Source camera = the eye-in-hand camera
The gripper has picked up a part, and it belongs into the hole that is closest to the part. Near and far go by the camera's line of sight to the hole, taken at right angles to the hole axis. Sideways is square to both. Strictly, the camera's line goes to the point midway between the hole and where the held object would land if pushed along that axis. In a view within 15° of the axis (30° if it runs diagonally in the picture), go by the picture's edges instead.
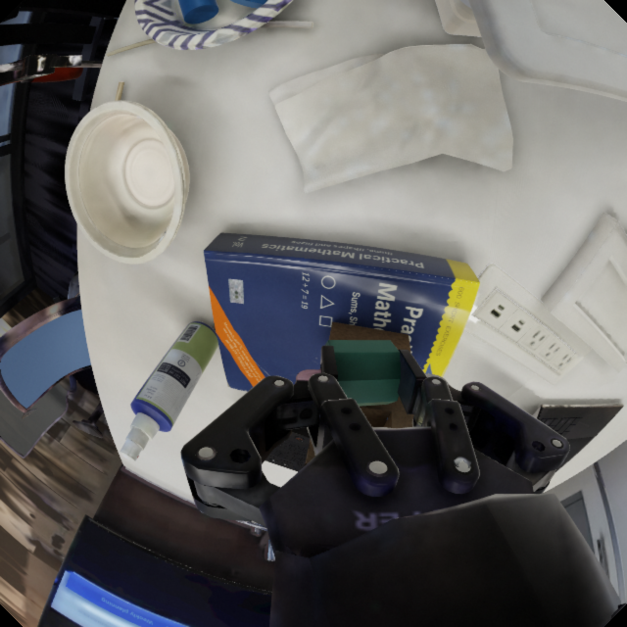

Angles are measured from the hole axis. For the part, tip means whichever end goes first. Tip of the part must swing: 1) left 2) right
1
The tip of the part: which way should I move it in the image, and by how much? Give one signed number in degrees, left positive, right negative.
6°
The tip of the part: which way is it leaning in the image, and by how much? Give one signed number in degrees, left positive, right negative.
-6°
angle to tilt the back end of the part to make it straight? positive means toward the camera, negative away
+15°
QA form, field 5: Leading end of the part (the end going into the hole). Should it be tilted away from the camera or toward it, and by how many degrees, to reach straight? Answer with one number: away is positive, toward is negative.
15°
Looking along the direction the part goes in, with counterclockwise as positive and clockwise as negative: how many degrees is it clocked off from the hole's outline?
15°
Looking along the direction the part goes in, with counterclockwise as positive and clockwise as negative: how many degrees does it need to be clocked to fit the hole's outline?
-15°
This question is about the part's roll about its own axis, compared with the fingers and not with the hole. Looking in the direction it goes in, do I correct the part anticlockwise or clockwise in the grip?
clockwise
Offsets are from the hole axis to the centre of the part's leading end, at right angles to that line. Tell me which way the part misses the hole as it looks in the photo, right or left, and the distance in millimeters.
Left, 10.3 millimeters
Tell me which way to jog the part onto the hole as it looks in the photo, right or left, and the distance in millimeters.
Right, 10.3 millimeters
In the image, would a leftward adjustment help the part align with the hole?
No
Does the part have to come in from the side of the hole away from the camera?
Yes
